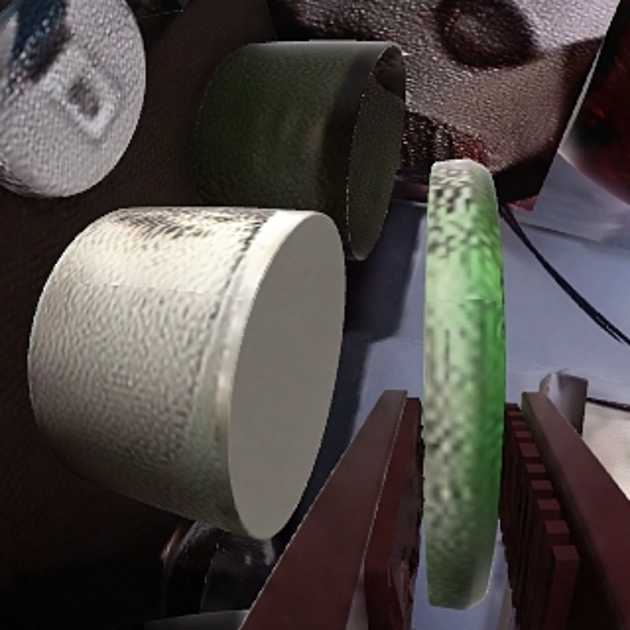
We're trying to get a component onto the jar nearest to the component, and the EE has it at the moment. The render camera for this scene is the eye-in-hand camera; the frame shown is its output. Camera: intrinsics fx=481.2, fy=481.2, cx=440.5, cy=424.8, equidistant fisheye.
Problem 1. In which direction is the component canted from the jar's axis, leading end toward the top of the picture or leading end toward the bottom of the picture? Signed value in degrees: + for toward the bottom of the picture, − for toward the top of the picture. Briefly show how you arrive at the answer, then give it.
Leading end at [433, 384]
10 mm back along its center line: [469, 384]
If it were straight, that would be at [468, 391]
The difference has a component of 6.5 px toward the top of the picture
At about 3.59 px/mm, that's 6.5 / 3.59 = 1.8 mm
Its back end leans asin(1.8 / 10) = 10° that way, so its leading end points toward the bottom of the picture
So: 10
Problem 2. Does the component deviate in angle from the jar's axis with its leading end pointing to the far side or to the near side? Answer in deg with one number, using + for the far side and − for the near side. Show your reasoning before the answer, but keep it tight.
If it were straight, the component would be seen about 89° from end-on
It's seen about 88° from end-on
Its back end leans 89 - 88 = 1° to the near side, so its leading end points to the far side
So: 1
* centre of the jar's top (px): [300, 378]
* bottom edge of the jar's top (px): [277, 534]
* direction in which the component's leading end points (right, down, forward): [-1.00, -0.01, 0.01]
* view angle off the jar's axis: 74°
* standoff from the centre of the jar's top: 45.1 mm
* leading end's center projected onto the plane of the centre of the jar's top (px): [279, 356]
